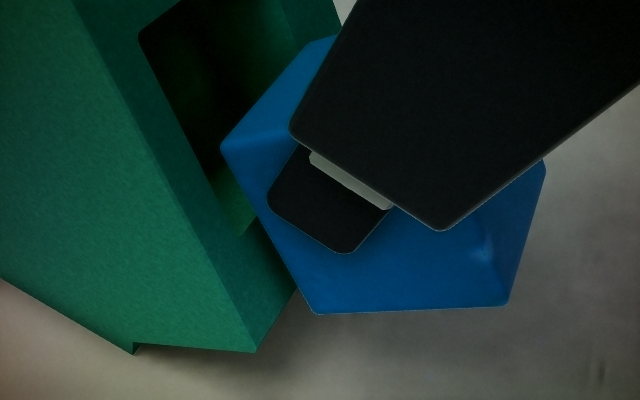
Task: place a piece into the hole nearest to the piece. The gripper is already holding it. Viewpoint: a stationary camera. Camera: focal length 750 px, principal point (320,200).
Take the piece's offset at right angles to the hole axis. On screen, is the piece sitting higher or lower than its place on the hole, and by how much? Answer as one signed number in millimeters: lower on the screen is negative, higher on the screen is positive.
-23 mm
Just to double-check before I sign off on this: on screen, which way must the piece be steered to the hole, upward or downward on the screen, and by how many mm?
Upward, 23 mm
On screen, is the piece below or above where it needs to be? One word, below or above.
below
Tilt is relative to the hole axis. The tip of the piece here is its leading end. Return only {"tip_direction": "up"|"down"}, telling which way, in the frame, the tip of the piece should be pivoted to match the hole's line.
{"tip_direction": "up"}
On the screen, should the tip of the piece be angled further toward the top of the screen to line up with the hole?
Yes
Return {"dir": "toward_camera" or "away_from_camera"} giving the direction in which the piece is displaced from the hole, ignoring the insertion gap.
{"dir": "away_from_camera"}
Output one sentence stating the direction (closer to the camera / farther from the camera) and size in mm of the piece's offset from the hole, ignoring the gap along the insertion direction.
The piece is 14 mm farther from the camera.
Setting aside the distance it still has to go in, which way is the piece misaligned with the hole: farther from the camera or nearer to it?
Farther
